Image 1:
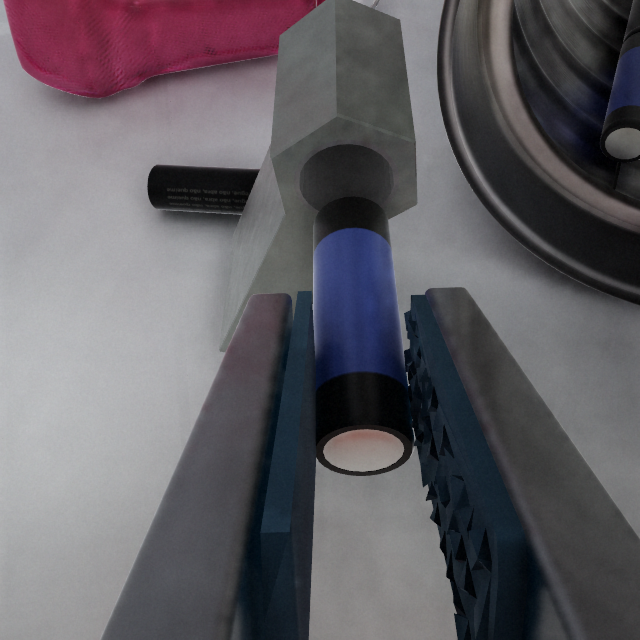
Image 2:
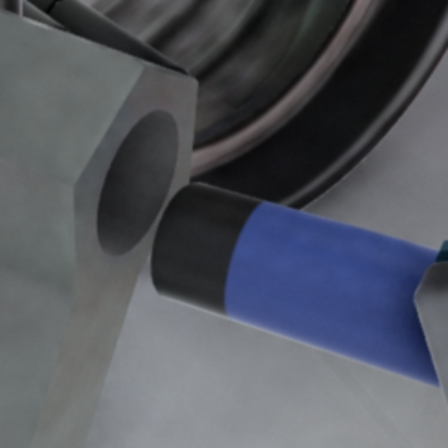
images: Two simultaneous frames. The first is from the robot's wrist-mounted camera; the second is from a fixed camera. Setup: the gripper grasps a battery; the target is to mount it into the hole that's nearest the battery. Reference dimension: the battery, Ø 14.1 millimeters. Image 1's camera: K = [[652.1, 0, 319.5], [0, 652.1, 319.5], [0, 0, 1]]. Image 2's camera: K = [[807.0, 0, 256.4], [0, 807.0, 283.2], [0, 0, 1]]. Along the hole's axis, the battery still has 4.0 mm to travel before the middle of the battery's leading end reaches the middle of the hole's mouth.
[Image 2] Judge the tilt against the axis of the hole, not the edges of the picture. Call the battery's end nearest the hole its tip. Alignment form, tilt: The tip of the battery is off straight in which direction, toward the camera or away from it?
The tip is off straight by 3° away from the camera.

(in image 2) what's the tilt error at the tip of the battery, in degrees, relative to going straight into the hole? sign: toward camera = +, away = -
-3°

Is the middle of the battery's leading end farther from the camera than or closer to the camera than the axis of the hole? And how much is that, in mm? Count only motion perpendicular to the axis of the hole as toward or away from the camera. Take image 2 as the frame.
4.0 mm farther

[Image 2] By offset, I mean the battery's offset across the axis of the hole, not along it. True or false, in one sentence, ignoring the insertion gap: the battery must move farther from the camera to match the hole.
False, it must not move farther from the camera.

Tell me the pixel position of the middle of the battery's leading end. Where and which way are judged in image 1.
(350, 220)

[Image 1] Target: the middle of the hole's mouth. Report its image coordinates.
(346, 182)

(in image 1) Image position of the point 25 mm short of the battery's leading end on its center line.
(356, 316)

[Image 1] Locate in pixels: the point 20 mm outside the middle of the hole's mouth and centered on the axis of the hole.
(348, 263)

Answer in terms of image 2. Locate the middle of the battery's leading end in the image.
(167, 236)

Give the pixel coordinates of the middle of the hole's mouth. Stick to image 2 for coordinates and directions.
(140, 184)

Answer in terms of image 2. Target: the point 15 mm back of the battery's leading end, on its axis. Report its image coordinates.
(285, 272)

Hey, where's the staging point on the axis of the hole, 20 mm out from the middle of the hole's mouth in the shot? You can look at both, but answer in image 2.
(298, 248)

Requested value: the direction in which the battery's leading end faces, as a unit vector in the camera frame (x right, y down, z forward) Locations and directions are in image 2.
[-0.91, -0.29, 0.28]

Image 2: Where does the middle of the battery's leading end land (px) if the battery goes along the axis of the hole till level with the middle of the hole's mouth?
(139, 224)

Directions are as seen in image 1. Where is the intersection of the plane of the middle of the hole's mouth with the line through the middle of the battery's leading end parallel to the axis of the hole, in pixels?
(350, 205)

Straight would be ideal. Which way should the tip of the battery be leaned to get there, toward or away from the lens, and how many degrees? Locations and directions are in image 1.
Toward the lens, 6°

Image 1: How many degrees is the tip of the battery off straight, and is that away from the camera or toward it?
6°, away from the camera
